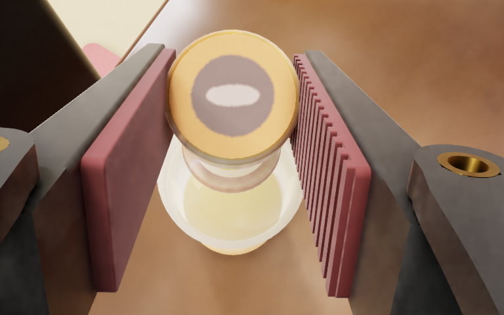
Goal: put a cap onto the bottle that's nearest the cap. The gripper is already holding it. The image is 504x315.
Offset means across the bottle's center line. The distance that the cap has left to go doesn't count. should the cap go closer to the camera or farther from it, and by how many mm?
farther from the camera, 1.9 mm

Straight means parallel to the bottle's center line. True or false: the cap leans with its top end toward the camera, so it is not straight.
True

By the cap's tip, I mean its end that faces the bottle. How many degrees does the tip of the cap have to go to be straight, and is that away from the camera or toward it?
9°, toward the camera
